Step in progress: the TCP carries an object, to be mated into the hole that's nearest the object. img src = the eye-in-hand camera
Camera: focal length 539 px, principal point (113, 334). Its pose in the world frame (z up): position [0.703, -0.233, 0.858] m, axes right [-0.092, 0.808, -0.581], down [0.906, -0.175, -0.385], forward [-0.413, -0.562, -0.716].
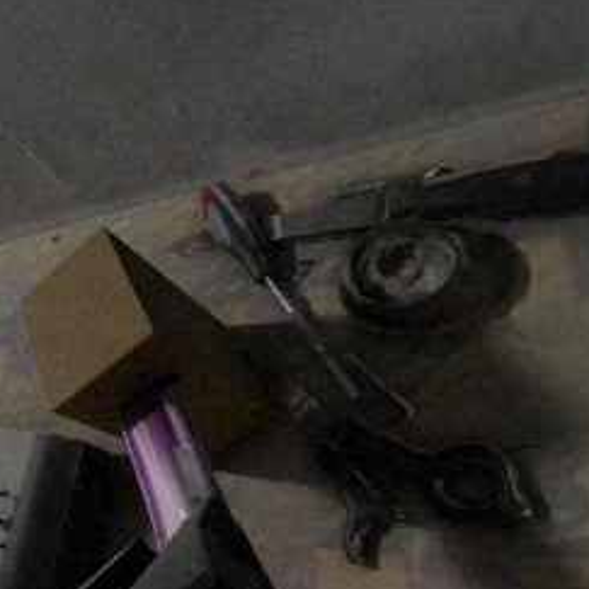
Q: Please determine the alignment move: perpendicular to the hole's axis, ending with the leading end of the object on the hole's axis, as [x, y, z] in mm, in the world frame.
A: [-0.7, 1.2, -2.8]
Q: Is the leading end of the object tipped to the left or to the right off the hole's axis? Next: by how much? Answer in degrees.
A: 2° right
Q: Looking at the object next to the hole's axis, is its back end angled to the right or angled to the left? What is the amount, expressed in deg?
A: 2° left
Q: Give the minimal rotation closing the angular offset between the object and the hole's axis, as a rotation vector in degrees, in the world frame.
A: [-2, 4, 1]
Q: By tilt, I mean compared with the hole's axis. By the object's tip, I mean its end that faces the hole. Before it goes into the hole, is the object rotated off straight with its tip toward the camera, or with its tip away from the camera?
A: It's rotated with its tip away from the camera.
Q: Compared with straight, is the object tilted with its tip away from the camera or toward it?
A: It's tilted with its tip away from the camera.
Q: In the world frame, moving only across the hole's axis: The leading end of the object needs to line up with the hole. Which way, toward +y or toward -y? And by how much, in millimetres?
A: 1.2 mm +y
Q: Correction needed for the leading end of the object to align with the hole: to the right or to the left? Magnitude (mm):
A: 2.4 mm right
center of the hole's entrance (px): (148, 394)
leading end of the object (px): (144, 403)
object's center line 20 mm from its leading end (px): (163, 454)
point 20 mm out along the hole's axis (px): (170, 444)
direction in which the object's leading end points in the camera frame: [-0.24, -0.70, 0.67]
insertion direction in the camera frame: [-0.30, -0.72, 0.63]
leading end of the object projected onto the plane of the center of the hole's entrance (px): (141, 394)
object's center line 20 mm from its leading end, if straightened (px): (166, 454)
